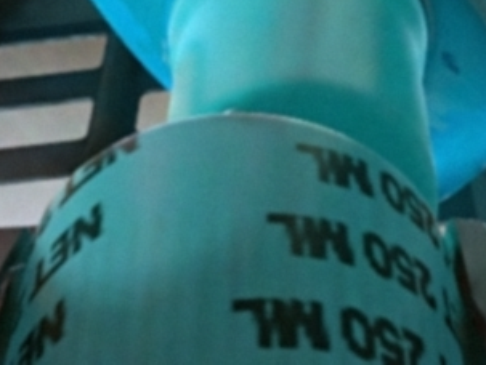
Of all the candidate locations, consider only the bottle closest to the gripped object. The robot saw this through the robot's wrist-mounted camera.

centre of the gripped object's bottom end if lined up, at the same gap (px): x=297, y=256

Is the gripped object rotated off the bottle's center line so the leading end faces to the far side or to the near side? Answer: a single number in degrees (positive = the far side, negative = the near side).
-4
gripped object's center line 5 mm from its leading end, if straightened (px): x=237, y=313

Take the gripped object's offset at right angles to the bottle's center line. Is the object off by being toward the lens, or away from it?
Away from the lens, 1.5 mm.

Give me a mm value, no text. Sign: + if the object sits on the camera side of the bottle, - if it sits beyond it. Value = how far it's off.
-1.5
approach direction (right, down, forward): [0.00, -0.39, 0.92]

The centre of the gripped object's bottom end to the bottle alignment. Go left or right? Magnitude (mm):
right, 4.6 mm

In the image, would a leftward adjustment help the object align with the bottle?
No
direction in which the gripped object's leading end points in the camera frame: [-0.02, -0.45, 0.89]
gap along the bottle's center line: 5.6 mm
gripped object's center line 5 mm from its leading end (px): x=238, y=316
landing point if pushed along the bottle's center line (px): x=243, y=224

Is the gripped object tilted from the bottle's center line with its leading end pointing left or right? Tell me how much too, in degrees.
left, 1 degree

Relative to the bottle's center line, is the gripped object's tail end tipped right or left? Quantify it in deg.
right, 1 degree
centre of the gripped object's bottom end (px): x=240, y=269
